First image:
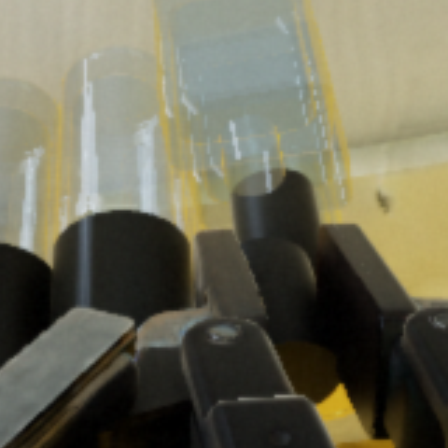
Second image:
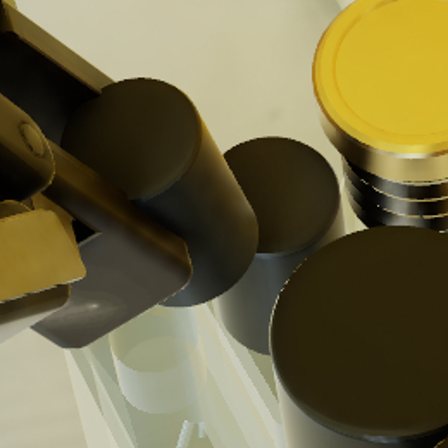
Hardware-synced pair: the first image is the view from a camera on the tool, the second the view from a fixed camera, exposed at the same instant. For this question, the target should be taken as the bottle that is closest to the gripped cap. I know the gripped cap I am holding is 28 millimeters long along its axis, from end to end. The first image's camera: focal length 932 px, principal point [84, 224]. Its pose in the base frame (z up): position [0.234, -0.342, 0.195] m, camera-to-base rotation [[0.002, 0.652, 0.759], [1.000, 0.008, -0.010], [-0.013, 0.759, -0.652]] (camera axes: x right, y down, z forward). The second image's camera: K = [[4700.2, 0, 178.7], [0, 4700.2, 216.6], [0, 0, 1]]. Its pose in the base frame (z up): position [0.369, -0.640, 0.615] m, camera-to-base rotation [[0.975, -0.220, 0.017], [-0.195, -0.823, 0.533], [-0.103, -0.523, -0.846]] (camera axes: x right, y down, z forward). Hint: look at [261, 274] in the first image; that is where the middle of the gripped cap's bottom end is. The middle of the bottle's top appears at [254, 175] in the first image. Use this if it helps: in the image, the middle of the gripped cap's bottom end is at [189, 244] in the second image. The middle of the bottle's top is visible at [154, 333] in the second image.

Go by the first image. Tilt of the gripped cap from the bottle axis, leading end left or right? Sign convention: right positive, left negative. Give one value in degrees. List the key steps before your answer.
Leading end at [261, 274]
20 mm back along its center line: [280, 349]
If it were straight, that would be at [273, 361]
The difference has a component of 8.5 px right
At about 5.61 px/mm, that's 8.5 / 5.61 = 1.5 mm
Its rear end leans asin(1.5 / 20) = 4° that way, so its leading end points left
Answer: -4
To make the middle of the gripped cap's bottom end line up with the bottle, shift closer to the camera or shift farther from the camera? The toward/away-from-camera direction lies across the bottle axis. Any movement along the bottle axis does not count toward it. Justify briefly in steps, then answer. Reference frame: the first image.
The first image: leading end at [261, 274], bottle at [254, 175]
The second image: leading end at [189, 244], bottle at [154, 333]
Let g be the gap along the axis, d the offset away from the first image's camera, and s the offset to the right in the first image
s ≈ -1.4 mm
In the first image it looks 19.5 mm out along the axis: 0.73 g + 0.68 d = 19.5
In the second image it looks 7.1 mm across the axis (right is positive): 0.97 d - 0.24 s = 7.1
Solving: g = 20.2 mm, d = 7.0 mm
Answer: closer
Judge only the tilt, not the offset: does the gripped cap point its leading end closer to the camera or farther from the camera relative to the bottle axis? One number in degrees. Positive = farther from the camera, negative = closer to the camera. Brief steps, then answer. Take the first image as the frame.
If it were straight, the gripped cap would be seen about 53° from end-on
It's seen about 43° from end-on
Its rear end leans 53 - 43 = 10° closer to the camera, so its leading end points farther from the camera
Answer: +10
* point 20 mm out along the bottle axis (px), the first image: [265, 251]
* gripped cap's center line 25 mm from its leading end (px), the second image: [133, 148]
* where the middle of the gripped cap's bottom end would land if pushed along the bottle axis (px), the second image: [204, 320]
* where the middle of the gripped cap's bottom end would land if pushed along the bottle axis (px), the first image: [250, 199]
